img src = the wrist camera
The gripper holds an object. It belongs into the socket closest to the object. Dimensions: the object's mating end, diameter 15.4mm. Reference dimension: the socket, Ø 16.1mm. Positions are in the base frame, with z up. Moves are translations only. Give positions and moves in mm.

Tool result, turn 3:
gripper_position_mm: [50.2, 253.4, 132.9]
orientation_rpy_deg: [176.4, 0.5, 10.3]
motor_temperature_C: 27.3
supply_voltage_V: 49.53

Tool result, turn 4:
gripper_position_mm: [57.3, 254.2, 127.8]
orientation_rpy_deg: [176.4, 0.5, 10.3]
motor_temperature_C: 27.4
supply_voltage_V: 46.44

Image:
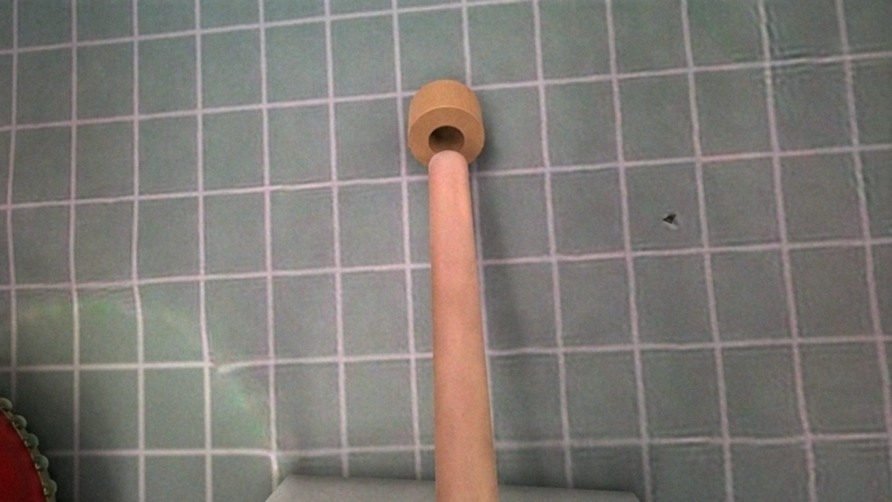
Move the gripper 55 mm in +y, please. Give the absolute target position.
[57.3, 309.2, 127.8]

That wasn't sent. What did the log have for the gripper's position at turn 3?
[50.2, 253.4, 132.9]
